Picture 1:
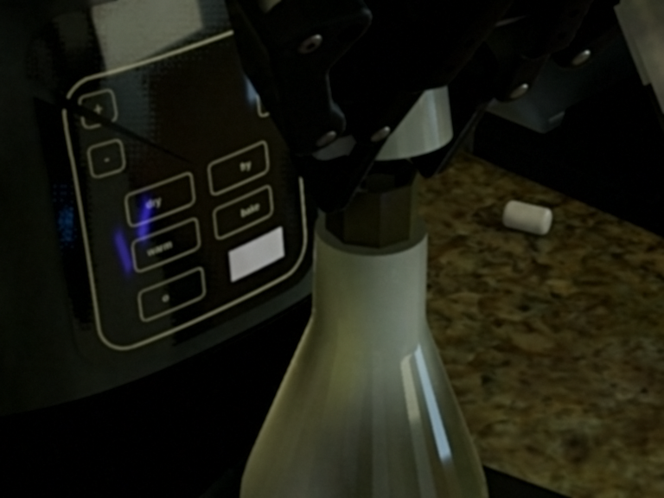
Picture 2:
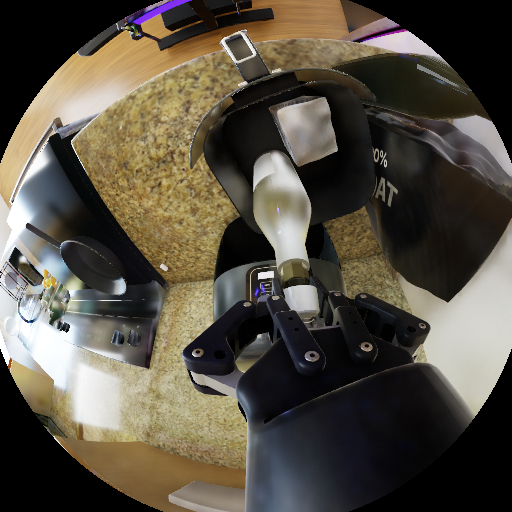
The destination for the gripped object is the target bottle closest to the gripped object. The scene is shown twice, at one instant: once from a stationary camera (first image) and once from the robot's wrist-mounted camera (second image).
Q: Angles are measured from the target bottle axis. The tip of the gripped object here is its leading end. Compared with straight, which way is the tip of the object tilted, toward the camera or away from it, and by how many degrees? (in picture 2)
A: Toward the camera, 11°

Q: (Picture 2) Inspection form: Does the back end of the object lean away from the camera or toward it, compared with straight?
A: The back end leans 11° away from the camera.

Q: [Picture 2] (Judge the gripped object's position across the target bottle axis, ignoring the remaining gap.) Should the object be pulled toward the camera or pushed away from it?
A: pushed

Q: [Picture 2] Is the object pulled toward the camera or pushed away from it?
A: pulled

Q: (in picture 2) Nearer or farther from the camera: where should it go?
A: farther

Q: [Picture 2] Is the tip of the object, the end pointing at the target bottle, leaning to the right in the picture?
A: Yes
